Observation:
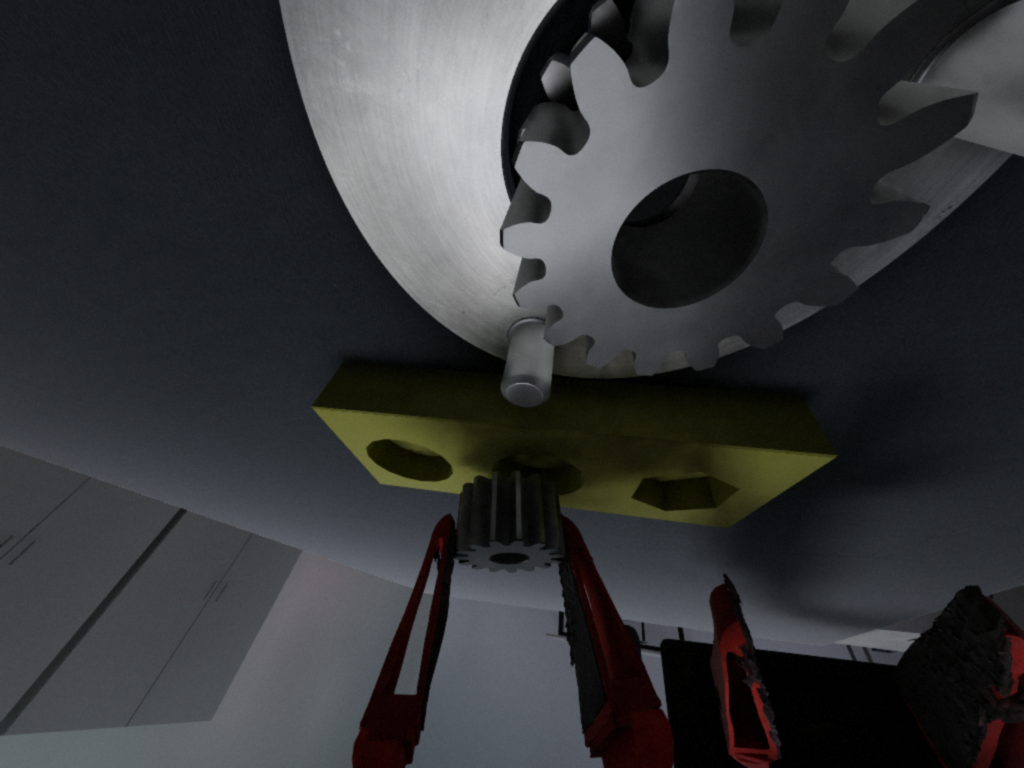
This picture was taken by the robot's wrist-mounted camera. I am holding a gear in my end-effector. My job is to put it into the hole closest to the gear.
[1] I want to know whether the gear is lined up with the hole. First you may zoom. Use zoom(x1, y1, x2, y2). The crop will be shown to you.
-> zoom(380, 330, 620, 570)
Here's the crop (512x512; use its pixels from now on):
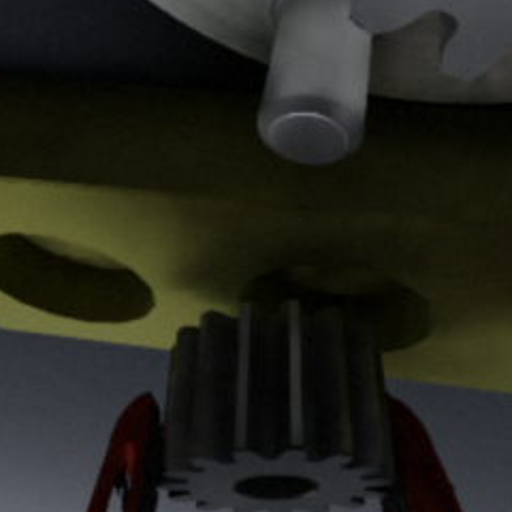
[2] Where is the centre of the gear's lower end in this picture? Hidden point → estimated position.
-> (276,349)
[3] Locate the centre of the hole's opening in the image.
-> (336,314)
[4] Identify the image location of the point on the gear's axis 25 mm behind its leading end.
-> (276,484)
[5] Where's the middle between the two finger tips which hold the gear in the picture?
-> (273,402)
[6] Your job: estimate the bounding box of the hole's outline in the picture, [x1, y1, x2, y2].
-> [239, 264, 436, 353]
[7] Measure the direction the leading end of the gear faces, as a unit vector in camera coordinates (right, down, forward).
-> [-0.01, -0.72, 0.70]
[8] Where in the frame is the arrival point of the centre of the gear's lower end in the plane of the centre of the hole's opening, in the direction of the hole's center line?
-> (283,299)
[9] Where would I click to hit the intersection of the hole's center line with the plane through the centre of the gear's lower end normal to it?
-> (331,364)
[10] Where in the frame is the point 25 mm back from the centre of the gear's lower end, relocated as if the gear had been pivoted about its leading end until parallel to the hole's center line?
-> (255,484)
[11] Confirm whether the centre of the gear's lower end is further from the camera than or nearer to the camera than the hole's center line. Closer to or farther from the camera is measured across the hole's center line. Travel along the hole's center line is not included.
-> Nearer
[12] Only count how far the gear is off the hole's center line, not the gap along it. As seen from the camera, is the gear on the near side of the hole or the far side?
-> near
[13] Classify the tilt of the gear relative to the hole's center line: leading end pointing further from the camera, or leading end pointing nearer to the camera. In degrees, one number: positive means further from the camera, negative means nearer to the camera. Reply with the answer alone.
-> 3.3
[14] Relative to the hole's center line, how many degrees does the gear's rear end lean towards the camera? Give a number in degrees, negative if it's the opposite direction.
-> 3.3
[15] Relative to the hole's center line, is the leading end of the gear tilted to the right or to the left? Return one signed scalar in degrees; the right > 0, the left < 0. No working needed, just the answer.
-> -8.6
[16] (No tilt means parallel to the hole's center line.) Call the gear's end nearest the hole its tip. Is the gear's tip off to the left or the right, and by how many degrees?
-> The left, 8.6°
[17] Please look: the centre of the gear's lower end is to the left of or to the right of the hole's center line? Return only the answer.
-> Left
